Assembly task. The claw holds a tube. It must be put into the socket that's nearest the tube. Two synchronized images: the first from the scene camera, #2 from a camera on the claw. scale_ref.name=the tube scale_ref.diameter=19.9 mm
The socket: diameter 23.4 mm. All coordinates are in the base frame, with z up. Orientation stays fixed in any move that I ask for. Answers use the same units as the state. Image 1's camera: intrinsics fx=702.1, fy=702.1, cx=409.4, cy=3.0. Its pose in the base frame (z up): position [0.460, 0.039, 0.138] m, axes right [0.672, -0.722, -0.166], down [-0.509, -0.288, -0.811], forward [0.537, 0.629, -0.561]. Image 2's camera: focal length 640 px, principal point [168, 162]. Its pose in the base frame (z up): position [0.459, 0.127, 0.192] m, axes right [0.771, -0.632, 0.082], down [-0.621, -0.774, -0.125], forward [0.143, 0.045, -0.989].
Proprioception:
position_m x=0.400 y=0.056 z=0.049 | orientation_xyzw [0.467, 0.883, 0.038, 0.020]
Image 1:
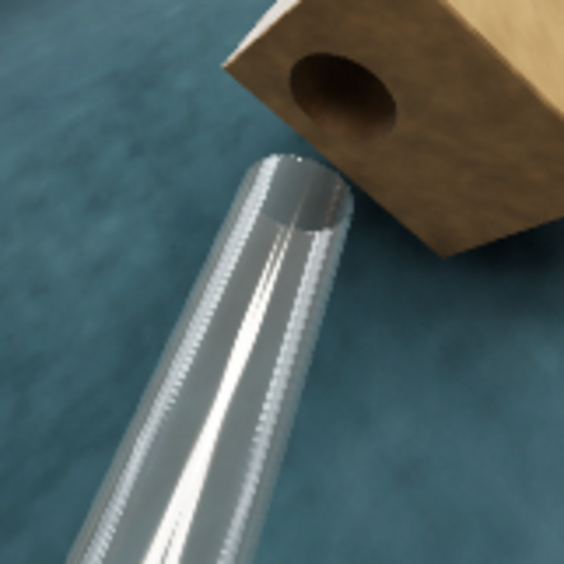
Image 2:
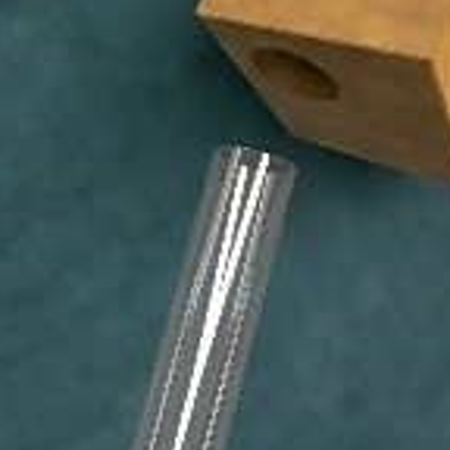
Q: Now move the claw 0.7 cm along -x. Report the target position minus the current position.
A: x=-0.007 y=0.000 z=0.000
